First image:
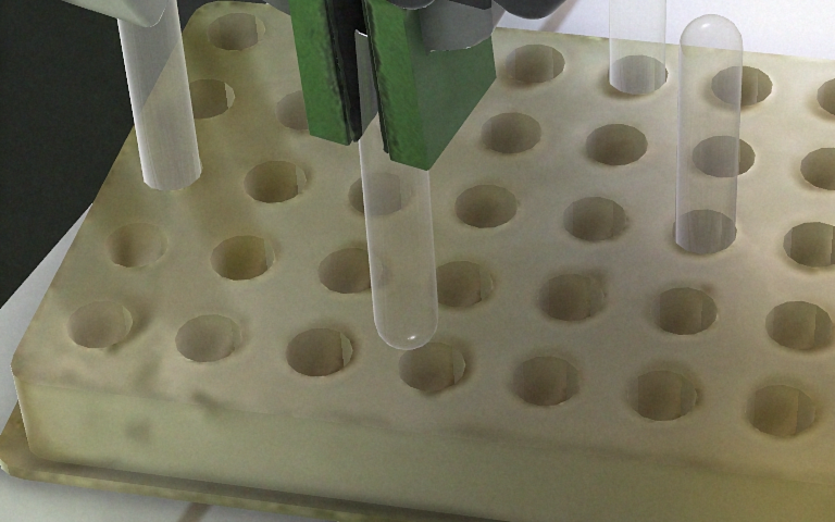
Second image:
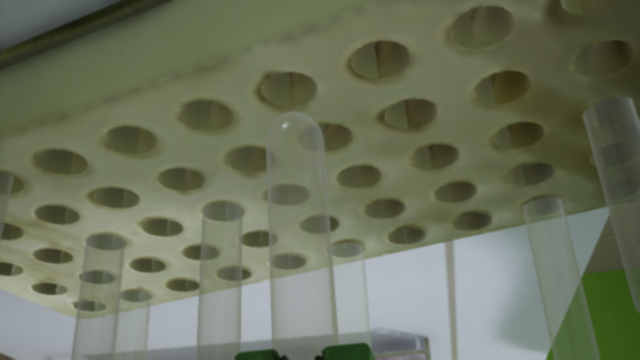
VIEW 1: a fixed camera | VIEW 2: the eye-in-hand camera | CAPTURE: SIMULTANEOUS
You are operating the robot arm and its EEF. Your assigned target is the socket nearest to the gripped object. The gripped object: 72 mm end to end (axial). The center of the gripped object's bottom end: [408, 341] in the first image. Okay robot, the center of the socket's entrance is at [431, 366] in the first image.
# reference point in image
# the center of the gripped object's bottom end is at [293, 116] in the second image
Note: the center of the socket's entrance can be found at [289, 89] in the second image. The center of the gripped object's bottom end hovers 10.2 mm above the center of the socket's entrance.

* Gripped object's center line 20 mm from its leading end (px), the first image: [401, 258]
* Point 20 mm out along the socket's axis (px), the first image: [426, 288]
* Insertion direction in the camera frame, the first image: [0.05, 0.72, 0.70]
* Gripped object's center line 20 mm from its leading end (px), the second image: [298, 205]
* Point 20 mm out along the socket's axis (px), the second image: [291, 170]
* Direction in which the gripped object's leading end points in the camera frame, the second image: [-0.06, -0.88, 0.46]
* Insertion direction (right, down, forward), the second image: [-0.04, -0.87, 0.49]
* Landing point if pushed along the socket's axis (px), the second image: [292, 75]
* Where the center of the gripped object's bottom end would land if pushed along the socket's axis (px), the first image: [411, 380]

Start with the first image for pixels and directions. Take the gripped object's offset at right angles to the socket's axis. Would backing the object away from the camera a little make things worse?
No

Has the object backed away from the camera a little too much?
No

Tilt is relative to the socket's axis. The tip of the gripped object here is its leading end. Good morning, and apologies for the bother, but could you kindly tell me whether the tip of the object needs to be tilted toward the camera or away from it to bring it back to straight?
Away
